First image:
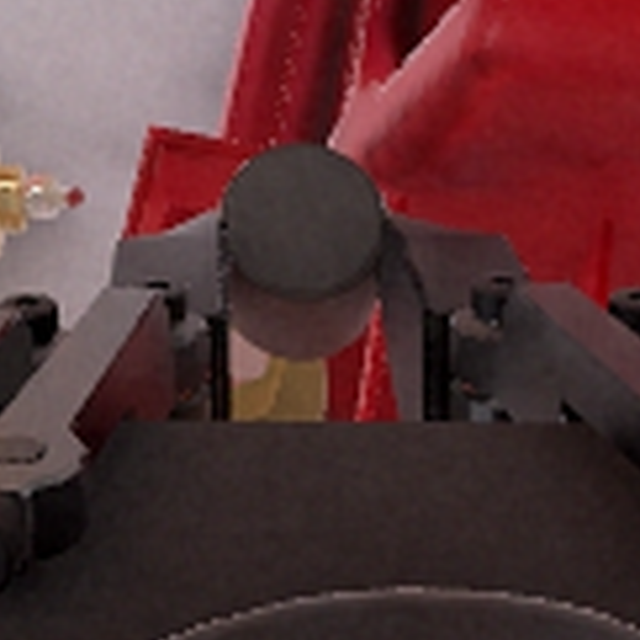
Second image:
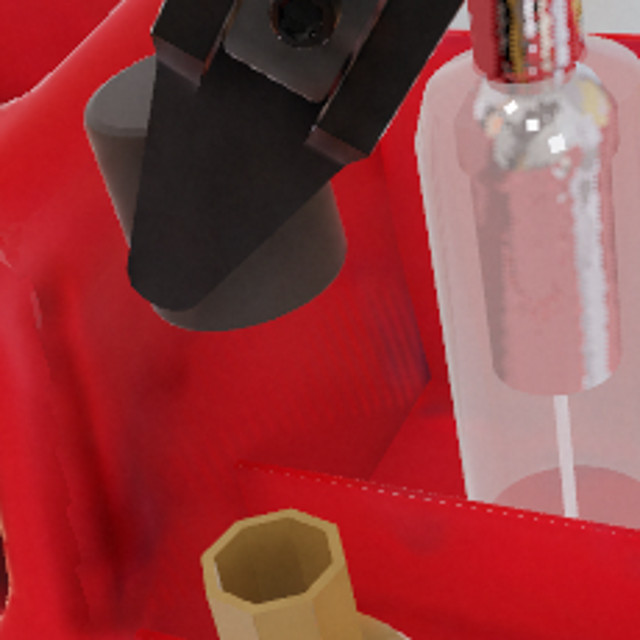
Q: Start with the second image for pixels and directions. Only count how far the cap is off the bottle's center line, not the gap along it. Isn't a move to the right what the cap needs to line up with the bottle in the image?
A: No
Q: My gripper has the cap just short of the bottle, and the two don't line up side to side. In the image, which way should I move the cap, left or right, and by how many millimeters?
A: Left, 5 mm
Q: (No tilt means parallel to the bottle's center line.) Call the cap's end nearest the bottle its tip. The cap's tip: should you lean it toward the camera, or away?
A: away
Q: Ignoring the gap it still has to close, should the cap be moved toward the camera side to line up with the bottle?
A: Yes
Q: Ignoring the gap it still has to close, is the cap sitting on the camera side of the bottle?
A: No
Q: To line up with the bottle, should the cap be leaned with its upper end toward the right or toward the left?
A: Its upper end should be leaned toward the right.
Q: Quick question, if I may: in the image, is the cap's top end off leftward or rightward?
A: It is off 3.9° leftward.
